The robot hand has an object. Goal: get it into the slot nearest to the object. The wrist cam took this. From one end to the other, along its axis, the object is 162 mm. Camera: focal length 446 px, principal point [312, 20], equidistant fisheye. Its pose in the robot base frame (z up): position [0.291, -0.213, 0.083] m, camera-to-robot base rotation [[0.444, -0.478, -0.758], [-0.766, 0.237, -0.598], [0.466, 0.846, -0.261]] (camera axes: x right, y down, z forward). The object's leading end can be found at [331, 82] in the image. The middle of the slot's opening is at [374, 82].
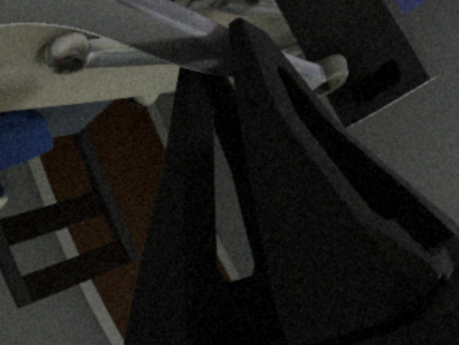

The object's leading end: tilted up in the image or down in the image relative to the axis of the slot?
down
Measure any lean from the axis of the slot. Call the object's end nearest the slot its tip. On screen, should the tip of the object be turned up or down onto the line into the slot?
up
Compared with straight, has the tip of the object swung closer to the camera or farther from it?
farther
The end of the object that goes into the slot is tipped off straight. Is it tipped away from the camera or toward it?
away
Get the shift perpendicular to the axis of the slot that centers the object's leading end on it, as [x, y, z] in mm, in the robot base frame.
[12.5, -7.1, 8.6]
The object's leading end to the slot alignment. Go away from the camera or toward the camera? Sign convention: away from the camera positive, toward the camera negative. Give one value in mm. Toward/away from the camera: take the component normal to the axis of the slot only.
-16.1
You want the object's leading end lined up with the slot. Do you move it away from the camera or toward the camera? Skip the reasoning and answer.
toward
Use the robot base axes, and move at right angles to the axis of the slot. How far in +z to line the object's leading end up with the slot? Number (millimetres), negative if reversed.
8.6
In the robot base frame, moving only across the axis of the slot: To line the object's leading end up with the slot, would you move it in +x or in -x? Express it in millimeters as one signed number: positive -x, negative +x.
-12.5
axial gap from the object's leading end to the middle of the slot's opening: 6.6 mm
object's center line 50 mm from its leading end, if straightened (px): [267, 97]
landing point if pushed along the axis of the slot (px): [337, 81]
